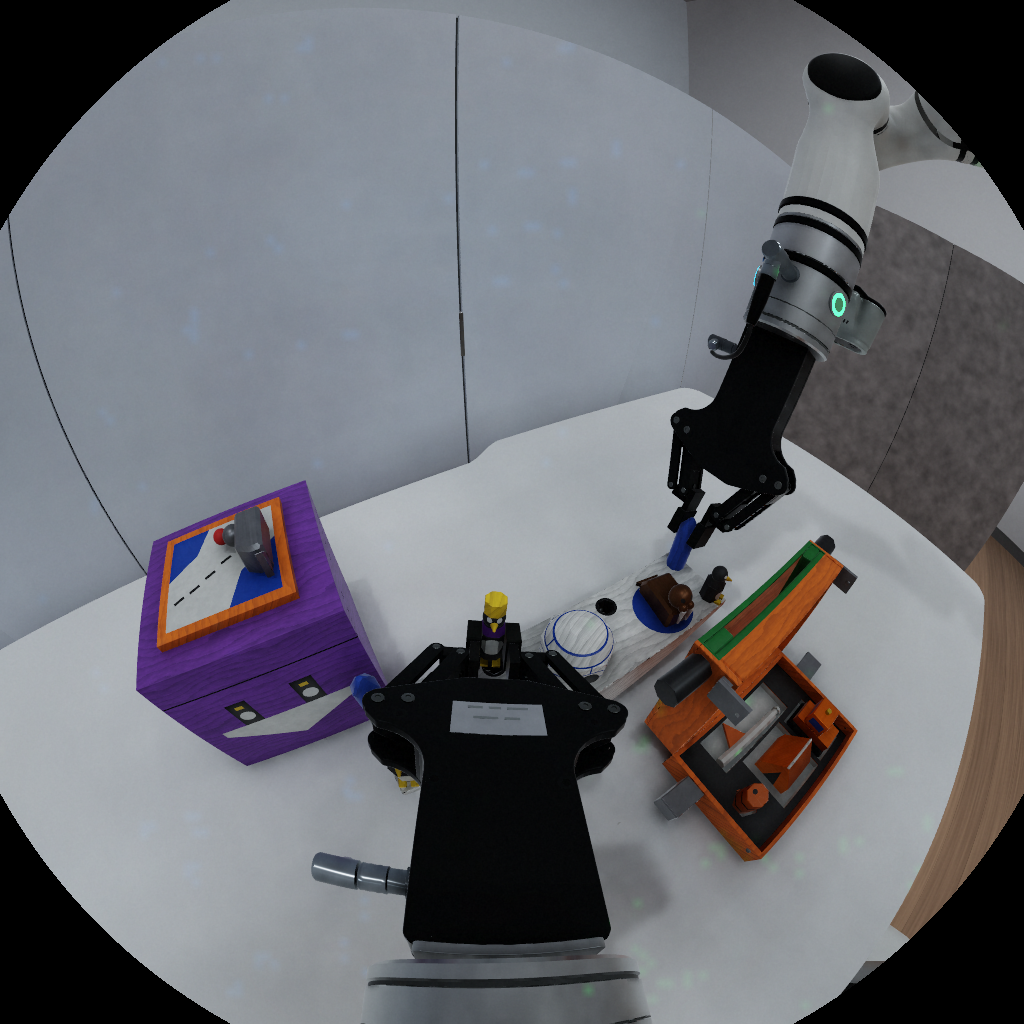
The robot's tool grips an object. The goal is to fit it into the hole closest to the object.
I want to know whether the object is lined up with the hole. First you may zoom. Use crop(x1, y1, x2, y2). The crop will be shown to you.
crop(430, 620, 530, 720)
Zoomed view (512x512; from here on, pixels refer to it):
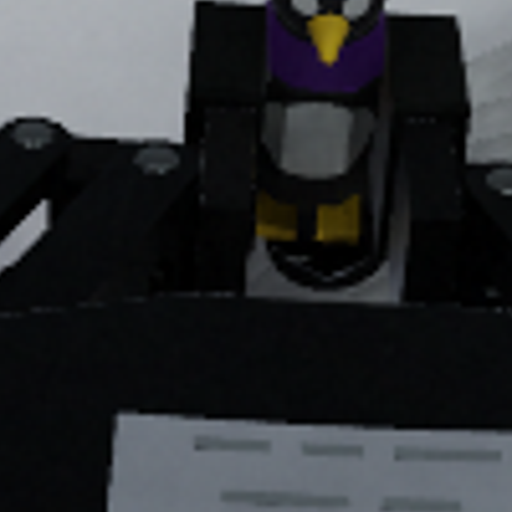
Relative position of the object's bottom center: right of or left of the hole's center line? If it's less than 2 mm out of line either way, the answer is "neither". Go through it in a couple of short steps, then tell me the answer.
Bottom at [297, 242], hole at [328, 234]
Gap along the axis ≈ 8.9 mm
Pushed straight in, it lands at [301, 279]
Its miss has a component of 31.1 px left
Scale that way ≈ 9.27 px/mm
Offset = 31.1 / 9.27 = 3.4 mm
Final answer: left
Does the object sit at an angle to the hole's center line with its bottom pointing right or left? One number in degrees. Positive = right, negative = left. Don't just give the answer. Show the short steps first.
Bottom at [297, 242]
30 mm back along its center line: [320, 54]
If it were straight, that would be at [283, 95]
The difference has a component of 40.4 px right
At about 10.77 px/mm, that's 40.4 / 10.77 = 3.8 mm
Its top leans asin(3.8 / 30) = 7° that way, so its bottom points left
Final answer: -7
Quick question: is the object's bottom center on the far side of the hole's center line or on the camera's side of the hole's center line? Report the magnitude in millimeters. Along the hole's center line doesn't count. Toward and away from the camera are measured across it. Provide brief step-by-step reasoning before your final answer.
Bottom at [297, 242], hole at [328, 234]
Gap along the axis ≈ 8.9 mm
Pushed straight in, it lands at [301, 279]
Its miss has a component of 43.0 px towards the camera
Scale that way ≈ 8.06 px/mm
Offset = 43.0 / 8.06 = 5.3 mm
Final answer: camera's side, 5.3 mm
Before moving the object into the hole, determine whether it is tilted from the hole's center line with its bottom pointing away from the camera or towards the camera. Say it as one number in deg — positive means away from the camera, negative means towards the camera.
-9
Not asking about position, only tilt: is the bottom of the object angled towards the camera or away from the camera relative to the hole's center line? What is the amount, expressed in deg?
towards, 9°
